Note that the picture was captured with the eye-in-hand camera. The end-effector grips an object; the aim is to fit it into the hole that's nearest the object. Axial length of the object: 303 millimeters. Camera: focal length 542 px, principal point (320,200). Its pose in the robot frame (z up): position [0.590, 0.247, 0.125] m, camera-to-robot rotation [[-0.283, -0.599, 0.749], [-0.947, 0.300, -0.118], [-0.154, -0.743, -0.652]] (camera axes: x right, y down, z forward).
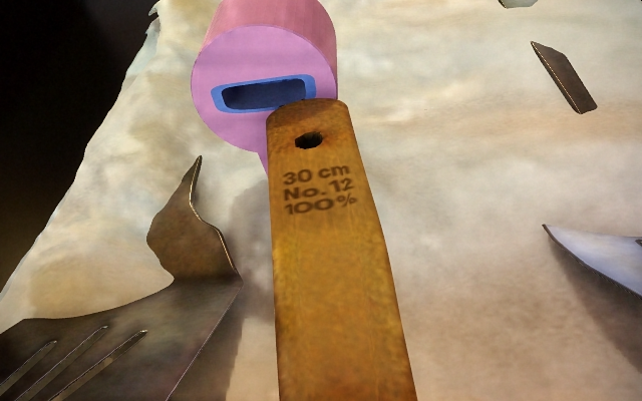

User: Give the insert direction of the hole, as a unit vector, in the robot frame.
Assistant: [0.96, -0.29, 0.00]

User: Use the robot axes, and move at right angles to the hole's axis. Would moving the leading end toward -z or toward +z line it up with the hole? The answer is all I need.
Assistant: +z

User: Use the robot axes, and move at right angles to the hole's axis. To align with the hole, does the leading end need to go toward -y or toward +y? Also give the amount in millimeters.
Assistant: 10 mm +y

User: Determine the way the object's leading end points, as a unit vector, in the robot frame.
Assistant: [0.98, -0.18, -0.02]

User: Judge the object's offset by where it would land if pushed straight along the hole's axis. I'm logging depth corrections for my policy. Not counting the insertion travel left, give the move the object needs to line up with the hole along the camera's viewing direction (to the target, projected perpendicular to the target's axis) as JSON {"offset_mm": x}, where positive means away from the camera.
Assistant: {"offset_mm": -2}

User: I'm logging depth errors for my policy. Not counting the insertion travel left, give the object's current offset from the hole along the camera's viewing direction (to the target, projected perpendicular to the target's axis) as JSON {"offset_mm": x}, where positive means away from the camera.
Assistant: {"offset_mm": 2}

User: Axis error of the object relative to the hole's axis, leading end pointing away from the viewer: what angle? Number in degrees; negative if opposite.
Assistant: 3

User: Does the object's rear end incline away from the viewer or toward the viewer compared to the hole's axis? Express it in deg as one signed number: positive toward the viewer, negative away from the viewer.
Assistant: 3

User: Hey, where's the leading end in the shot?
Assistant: (306,109)

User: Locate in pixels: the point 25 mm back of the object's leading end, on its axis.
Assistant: (314,162)

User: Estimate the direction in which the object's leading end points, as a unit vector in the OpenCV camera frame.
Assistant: [-0.10, -0.63, 0.77]

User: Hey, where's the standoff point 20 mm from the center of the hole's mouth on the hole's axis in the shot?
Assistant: (257,137)

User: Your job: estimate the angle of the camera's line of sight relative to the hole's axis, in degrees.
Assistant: 31

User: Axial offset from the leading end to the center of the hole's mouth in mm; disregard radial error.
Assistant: 1 mm

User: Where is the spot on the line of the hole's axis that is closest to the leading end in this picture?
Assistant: (264,96)

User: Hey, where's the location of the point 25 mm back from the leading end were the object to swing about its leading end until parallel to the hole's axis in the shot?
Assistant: (302,165)

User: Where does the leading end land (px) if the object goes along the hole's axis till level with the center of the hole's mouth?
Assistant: (306,108)
